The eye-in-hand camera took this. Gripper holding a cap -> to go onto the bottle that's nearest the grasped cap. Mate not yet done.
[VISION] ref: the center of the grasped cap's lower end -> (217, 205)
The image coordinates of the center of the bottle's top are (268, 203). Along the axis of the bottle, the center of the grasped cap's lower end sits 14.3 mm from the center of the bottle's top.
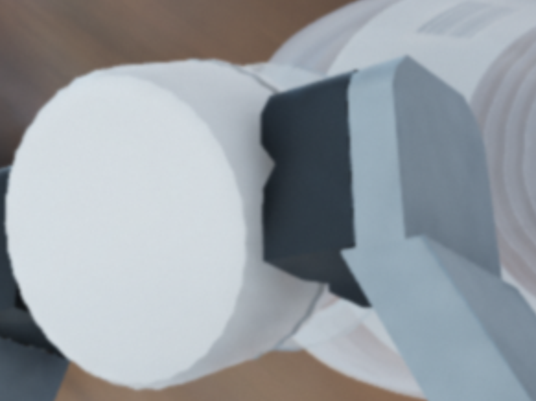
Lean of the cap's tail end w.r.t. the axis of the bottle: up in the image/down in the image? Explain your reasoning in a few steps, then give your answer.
Leading end at (217, 205)
10 mm back along its center line: (164, 216)
If it were straight, that would be at (162, 211)
The difference has a component of 5.6 px down in the image
At about 10.18 px/mm, that's 5.6 / 10.18 = 0.6 mm
Its tail end leans asin(0.6 / 10) = 3° that way, so its leading end points up in the image
Final answer: Down

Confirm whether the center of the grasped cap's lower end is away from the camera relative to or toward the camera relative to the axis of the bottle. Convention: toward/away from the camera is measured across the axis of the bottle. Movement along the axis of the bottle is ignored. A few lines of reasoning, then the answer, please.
Leading end at (217, 205), bottle at (268, 203)
Gap along the axis ≈ 14.3 mm
Pushed straight on, it lands at (285, 198)
Its miss has a component of 17.8 px toward the camera
Scale that way ≈ 7.28 px/mm
Offset = 17.8 / 7.28 = 2.4 mm
Final answer: Toward
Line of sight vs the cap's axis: 33°
